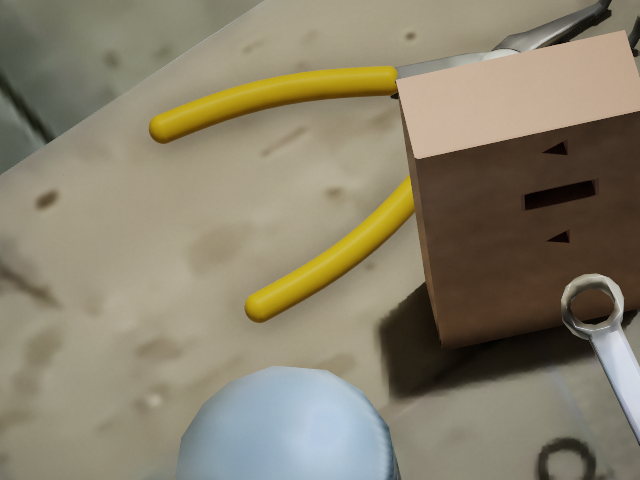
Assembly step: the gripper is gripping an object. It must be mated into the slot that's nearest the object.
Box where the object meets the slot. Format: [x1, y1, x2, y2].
[310, 150, 640, 480]
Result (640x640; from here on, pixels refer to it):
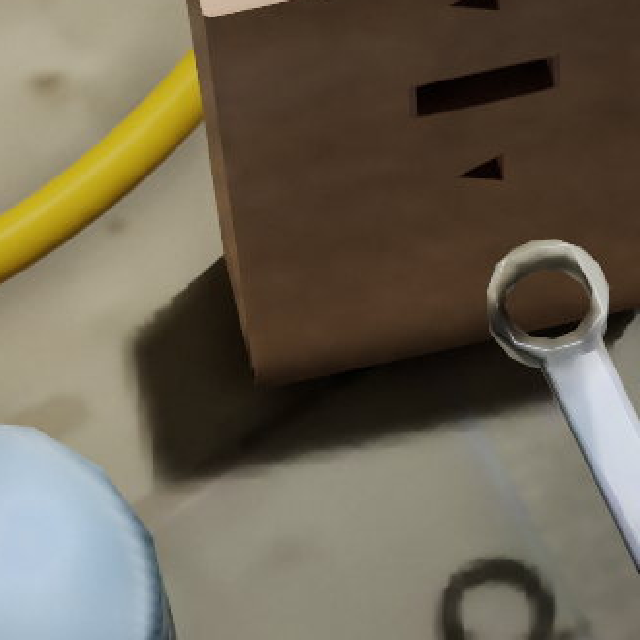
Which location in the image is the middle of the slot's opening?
(485, 87)
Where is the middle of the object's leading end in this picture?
(523, 251)
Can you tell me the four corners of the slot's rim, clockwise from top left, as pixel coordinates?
(415, 86), (553, 56), (553, 88), (417, 117)
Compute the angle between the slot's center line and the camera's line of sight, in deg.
61°
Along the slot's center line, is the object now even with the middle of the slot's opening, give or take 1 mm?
no
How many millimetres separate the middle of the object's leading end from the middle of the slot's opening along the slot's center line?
26.1 mm
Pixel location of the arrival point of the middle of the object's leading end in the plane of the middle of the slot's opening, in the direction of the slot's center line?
(477, 89)
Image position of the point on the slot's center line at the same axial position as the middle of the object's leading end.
(530, 249)
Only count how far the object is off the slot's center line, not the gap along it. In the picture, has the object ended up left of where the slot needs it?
Yes
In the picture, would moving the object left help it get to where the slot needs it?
No
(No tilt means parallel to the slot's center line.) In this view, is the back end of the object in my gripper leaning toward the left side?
No
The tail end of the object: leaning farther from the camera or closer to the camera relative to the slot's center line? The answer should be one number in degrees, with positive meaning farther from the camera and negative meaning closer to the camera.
9
